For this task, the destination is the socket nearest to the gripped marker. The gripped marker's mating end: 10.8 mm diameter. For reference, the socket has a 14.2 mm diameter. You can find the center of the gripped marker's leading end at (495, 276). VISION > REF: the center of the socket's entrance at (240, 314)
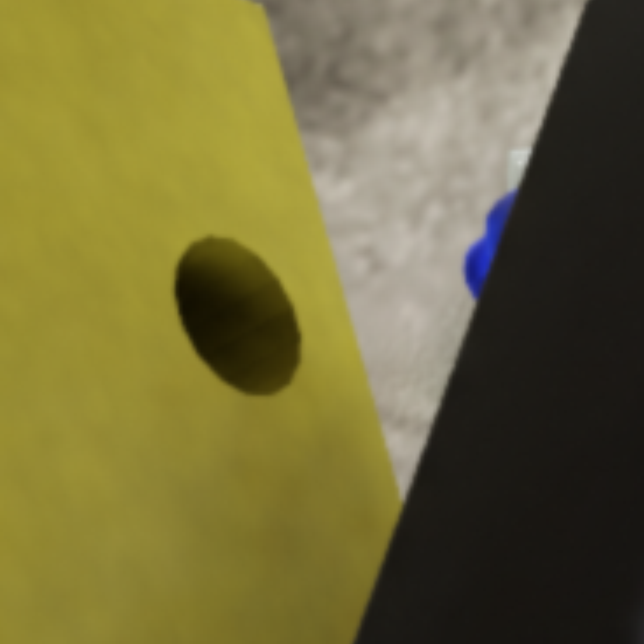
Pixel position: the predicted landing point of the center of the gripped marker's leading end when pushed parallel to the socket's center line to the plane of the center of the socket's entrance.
(314, 377)
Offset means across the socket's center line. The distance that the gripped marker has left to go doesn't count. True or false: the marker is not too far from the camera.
False
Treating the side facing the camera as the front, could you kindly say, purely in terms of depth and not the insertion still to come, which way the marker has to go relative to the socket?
Toward the front
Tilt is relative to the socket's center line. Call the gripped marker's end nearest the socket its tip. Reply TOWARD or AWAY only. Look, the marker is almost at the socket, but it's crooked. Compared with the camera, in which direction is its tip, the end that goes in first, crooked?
AWAY
